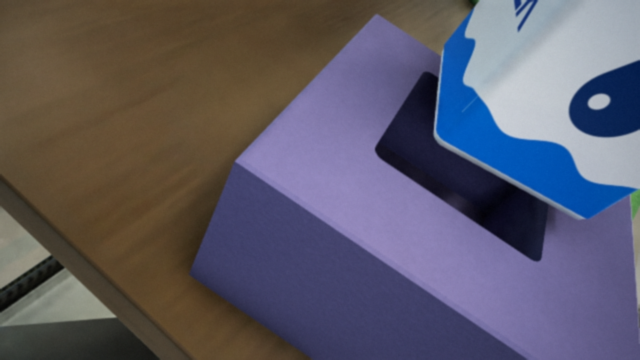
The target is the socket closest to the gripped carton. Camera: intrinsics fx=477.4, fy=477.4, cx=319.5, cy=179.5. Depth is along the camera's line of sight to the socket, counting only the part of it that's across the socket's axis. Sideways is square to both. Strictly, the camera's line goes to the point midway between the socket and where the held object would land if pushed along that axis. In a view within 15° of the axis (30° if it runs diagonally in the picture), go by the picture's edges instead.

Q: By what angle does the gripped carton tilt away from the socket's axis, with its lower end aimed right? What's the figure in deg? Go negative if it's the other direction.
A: -3

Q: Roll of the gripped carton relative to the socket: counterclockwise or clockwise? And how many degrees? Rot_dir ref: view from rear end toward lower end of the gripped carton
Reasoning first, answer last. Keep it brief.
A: Across its lower end, its midline runs from (434, 91) to (564, 166)
Matched to the socket, that would run from (436, 82) to (564, 177)
So it's rolled about 13° counterclockwise
Answer: 13° counterclockwise

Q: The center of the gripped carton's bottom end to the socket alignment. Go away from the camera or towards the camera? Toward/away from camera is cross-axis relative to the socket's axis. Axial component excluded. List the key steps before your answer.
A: Lower end at (501, 130), socket at (474, 153)
Gap along the axis ≈ 5.5 mm
Pushed straight in, it lands at (486, 145)
Its miss has a component of 14.1 px away from the camera
Scale that way ≈ 2.28 px/mm
Offset = 14.1 / 2.28 = 6.2 mm
Answer: towards

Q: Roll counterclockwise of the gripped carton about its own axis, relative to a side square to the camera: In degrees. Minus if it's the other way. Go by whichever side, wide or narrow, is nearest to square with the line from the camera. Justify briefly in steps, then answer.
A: Across its lower end, its midline runs from (434, 91) to (564, 166)
Square to the camera, that would run from (444, 74) to (561, 188)
So it's rolled about 29° counterclockwise
Answer: 29

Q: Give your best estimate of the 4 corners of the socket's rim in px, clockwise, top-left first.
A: (424, 67), (555, 154), (540, 266), (371, 152)

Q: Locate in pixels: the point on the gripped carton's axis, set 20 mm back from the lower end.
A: (569, 68)

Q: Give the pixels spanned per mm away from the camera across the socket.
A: 2.4

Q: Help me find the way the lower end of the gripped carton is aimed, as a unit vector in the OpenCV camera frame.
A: [-0.43, 0.56, 0.71]
